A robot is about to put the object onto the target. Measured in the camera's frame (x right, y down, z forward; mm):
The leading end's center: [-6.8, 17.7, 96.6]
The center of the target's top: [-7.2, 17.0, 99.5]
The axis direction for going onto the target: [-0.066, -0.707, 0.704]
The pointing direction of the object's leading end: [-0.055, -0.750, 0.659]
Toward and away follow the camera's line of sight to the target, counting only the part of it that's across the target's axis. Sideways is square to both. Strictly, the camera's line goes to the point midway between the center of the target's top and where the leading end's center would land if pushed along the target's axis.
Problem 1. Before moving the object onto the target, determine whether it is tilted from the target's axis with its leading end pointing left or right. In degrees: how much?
0 degrees
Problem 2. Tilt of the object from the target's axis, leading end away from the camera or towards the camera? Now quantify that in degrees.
towards, 4 degrees
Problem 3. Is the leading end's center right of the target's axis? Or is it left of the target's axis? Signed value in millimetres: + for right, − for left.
0
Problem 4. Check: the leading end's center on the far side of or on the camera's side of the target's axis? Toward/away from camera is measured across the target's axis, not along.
camera's side
